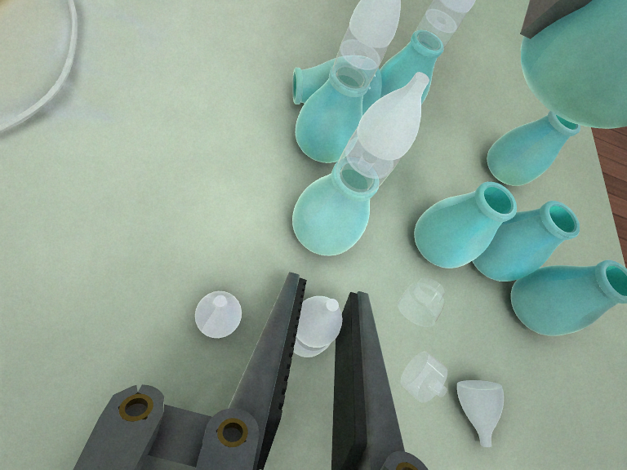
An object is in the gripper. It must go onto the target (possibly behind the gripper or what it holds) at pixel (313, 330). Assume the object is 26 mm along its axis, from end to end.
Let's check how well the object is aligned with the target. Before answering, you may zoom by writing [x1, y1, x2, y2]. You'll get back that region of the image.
[260, 290, 360, 390]
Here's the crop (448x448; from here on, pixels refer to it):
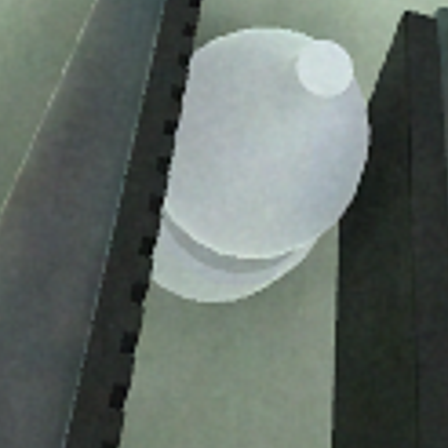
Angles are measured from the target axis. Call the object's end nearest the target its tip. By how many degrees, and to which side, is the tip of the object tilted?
2° to the right
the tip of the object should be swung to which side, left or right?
left
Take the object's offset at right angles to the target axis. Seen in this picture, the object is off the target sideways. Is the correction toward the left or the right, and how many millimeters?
Toward the right, 2 mm
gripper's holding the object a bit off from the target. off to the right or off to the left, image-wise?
to the left
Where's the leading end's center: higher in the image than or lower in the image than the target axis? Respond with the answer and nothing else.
Higher
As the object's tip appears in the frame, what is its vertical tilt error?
Tip tilted down
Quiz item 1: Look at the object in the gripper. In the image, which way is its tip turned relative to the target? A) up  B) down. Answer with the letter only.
B
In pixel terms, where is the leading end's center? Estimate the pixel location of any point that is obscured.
(248, 150)
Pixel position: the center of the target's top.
(238, 183)
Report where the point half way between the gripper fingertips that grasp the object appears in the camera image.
(275, 80)
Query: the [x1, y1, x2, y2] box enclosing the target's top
[142, 87, 331, 285]
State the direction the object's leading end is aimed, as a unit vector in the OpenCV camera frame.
[-0.23, 0.47, 0.85]
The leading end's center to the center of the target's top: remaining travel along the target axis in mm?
11 mm
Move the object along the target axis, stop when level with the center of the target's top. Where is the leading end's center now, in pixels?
(219, 172)
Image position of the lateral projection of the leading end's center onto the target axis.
(268, 162)
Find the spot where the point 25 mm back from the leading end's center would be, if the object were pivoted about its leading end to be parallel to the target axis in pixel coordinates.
(335, 87)
